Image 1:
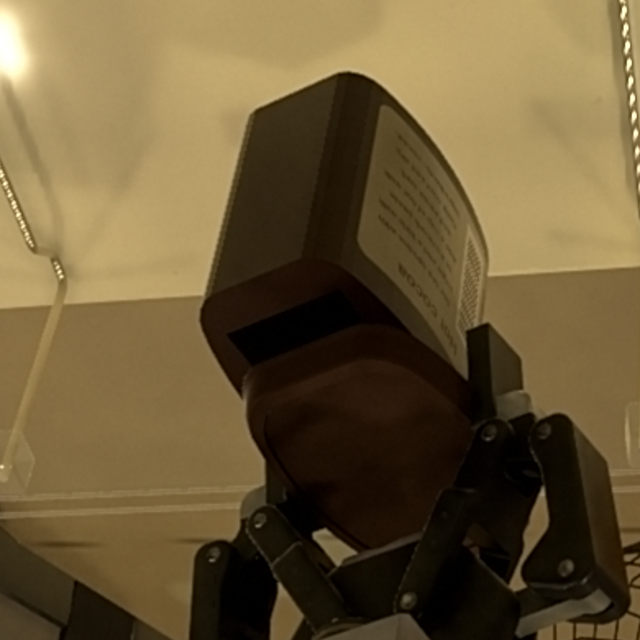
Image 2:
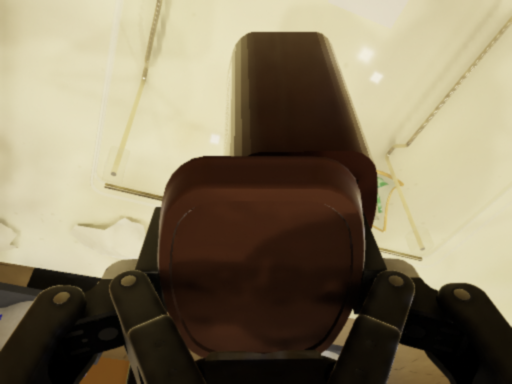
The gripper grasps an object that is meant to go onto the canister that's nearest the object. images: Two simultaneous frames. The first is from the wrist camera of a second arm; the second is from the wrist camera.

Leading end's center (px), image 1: (394, 444)
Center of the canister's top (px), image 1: (338, 384)
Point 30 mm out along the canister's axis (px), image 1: (327, 449)
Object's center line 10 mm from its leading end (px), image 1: (393, 468)
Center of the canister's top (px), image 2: (295, 233)
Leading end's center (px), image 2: (259, 265)
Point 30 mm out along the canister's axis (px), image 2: (303, 295)
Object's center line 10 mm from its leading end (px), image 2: (260, 287)
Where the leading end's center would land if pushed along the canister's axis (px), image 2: (257, 216)
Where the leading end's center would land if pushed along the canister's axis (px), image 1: (402, 393)
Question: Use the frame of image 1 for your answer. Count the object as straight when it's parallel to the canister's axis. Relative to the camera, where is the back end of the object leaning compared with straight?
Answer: Away from the camera
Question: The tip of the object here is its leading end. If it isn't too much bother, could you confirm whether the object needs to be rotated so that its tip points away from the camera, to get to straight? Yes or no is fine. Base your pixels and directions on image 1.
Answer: Yes
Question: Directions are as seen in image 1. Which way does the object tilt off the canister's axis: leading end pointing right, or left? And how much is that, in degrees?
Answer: Left, 5°
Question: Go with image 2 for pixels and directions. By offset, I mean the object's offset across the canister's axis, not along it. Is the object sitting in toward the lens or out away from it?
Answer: in
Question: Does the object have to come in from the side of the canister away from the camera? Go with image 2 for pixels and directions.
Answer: No
